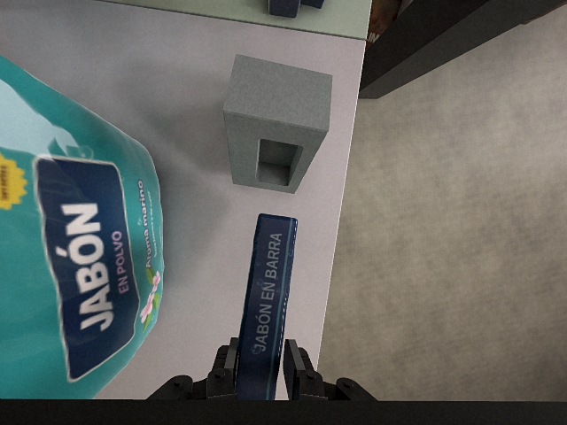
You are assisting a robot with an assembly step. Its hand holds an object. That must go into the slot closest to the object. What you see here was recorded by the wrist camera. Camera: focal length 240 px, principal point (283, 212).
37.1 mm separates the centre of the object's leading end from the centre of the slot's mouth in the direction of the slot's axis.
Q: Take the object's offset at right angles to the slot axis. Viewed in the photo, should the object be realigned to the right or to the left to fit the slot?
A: Left
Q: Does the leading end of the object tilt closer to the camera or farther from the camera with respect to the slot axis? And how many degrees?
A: closer, 9 deg
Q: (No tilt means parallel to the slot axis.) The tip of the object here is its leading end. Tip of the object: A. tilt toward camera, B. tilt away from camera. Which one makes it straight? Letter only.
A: B
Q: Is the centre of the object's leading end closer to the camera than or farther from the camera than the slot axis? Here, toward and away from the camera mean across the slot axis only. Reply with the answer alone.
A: farther
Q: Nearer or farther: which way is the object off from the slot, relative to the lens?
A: Farther
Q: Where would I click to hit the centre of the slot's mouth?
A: (275, 166)
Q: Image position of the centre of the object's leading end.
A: (275, 219)
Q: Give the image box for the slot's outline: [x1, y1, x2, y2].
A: [254, 137, 305, 186]
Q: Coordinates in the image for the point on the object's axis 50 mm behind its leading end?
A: (265, 282)
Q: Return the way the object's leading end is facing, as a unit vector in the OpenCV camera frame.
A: [0.14, -0.98, 0.14]
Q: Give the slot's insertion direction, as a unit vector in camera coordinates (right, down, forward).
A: [0.11, -0.95, 0.30]
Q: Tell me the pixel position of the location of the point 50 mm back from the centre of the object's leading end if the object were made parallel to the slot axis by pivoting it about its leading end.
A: (266, 283)
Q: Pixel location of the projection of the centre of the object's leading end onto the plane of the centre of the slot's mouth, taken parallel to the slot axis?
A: (280, 177)
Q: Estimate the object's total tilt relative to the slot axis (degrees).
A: 9 deg
